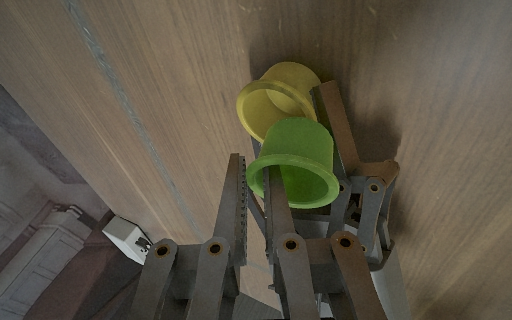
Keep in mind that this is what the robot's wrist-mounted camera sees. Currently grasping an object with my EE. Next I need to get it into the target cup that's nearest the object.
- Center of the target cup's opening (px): [273, 120]
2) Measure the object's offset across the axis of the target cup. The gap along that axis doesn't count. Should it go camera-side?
No.
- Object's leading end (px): [299, 137]
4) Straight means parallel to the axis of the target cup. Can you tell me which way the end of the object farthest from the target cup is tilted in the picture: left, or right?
Right
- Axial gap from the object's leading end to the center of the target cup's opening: 6.9 mm
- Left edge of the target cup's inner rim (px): [242, 101]
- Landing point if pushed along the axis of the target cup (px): [303, 130]
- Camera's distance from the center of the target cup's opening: 19.3 cm
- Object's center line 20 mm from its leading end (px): [294, 165]
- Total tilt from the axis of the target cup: 14°
